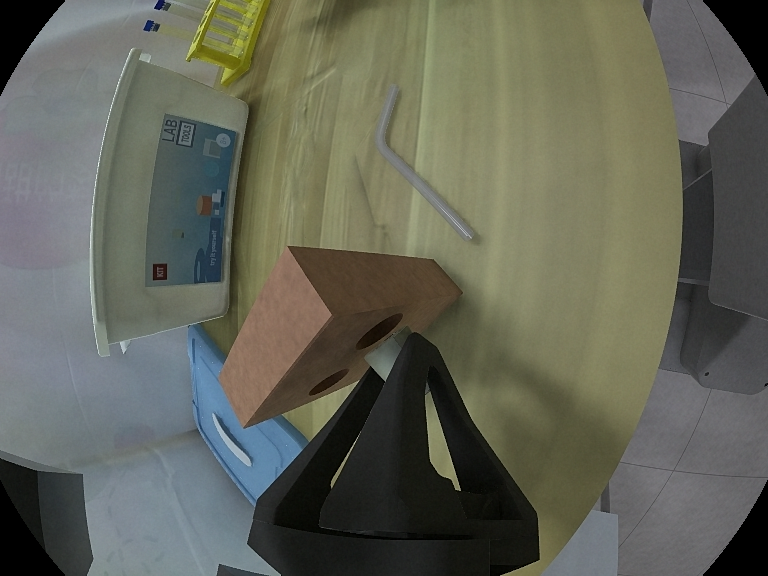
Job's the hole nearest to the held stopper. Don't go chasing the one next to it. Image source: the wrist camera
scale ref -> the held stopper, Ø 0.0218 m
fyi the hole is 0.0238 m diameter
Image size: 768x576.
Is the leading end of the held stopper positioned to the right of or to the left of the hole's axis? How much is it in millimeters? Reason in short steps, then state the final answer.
Leading end at (384, 340), hole at (379, 332)
Gap along the axis ≈ 4.6 mm
Pushed straight in, it lands at (378, 331)
Its miss has a component of 0.9 px left
Scale that way ≈ 2.47 px/mm
Offset = 0.9 / 2.47 = 0.4 mm
So: left, 0.4 mm

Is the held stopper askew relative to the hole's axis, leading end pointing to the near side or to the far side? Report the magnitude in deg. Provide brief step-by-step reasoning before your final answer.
If it were straight, the held stopper would be seen about 78° from end-on
It's seen about 92° from end-on
Its back end leans 92 - 78 = 14° to the far side, so its leading end points to the near side
So: near side, 14°
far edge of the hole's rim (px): (383, 337)
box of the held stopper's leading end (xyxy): [363, 323, 406, 357]
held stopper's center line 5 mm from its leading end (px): (392, 350)
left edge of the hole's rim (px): (356, 349)
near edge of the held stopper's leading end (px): (385, 341)
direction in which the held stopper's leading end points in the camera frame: [-0.61, -0.78, 0.10]
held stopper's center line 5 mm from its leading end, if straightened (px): (392, 350)
